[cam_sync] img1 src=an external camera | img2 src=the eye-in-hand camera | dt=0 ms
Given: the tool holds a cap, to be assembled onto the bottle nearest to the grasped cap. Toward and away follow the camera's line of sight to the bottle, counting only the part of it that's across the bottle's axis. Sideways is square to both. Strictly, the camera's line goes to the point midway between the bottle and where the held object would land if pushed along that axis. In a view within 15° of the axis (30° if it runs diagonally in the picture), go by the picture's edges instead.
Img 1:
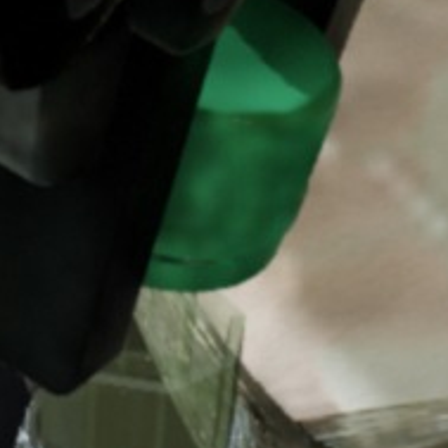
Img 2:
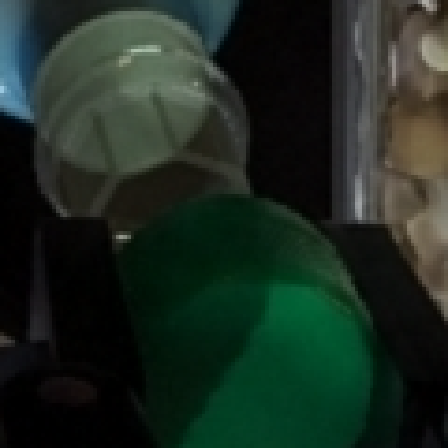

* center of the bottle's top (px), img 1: (144, 324)
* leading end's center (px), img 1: (150, 202)
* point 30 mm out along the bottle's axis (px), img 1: (160, 60)
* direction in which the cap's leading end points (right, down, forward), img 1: [-0.20, 0.74, 0.65]
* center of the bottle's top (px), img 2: (169, 229)
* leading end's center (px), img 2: (218, 306)
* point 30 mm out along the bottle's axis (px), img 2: (228, 399)
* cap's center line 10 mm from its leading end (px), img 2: (235, 349)
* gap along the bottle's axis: 16.3 mm
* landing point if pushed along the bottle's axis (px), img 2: (187, 220)
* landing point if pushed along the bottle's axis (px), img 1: (142, 338)

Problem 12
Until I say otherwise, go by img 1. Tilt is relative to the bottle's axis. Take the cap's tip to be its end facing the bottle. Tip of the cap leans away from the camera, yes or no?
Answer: Yes

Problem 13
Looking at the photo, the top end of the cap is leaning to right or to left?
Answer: right

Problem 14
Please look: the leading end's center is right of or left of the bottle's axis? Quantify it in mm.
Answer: 0.1 mm left

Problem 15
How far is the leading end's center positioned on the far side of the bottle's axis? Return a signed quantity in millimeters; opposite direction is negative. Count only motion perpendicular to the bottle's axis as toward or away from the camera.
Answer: -2.2

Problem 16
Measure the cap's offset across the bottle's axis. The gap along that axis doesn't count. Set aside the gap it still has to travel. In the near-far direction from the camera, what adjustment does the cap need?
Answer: Move it farther from the camera.

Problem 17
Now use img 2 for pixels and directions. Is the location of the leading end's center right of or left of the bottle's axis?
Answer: right
